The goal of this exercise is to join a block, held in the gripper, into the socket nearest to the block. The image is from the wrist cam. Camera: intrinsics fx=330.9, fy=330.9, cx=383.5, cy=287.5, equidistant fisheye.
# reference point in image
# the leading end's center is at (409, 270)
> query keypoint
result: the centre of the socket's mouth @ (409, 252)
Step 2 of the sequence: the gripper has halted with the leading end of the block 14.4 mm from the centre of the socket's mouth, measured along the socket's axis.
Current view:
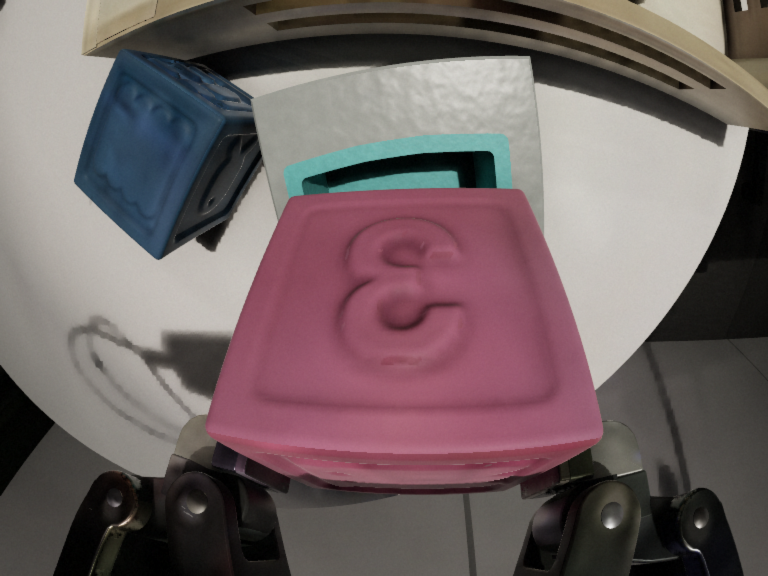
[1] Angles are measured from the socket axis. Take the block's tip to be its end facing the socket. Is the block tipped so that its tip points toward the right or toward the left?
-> Its tip points toward the right.
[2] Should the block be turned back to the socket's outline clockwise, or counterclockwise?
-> counterclockwise
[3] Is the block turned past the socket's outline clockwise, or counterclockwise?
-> clockwise
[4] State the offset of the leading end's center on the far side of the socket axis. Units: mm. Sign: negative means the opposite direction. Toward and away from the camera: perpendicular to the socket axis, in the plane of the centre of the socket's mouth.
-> -0.2
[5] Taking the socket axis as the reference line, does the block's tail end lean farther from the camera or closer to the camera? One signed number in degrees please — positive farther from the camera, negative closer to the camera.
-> 23.2
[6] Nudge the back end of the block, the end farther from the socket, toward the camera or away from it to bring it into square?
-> Toward the camera
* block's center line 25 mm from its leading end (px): (408, 352)
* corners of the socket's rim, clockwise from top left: (299, 174), (492, 146), (500, 321), (340, 340)
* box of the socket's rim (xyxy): [299, 146, 500, 340]
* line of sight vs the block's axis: 46.4 deg
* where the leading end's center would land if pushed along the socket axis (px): (408, 252)
